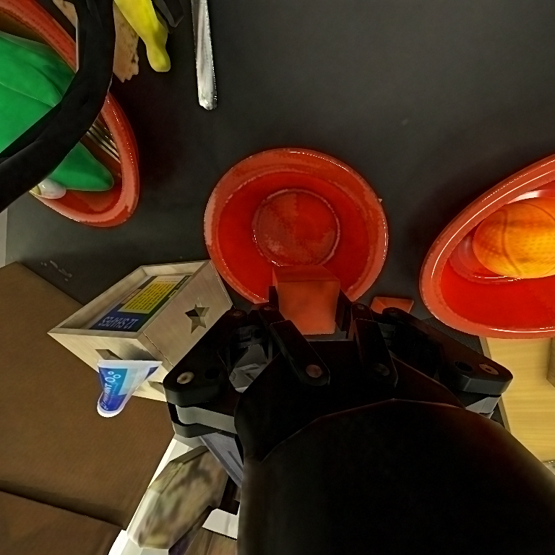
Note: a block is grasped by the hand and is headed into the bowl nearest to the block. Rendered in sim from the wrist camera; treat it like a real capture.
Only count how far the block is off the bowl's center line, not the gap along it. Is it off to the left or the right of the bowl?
right
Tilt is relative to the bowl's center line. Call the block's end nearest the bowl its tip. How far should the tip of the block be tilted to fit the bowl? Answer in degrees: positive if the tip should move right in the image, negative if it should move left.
+12°
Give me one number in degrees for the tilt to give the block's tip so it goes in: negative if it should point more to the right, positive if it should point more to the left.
-12°
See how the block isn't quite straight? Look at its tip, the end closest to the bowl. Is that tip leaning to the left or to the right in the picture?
Left
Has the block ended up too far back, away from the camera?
Yes
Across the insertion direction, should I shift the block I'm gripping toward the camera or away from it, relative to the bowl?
I should shift it toward the camera.
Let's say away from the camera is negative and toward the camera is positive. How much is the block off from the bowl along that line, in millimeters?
-21.0 mm
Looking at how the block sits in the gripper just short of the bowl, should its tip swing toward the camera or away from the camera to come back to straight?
Its tip should swing 19° toward the camera.
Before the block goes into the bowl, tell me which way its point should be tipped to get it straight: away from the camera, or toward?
Toward
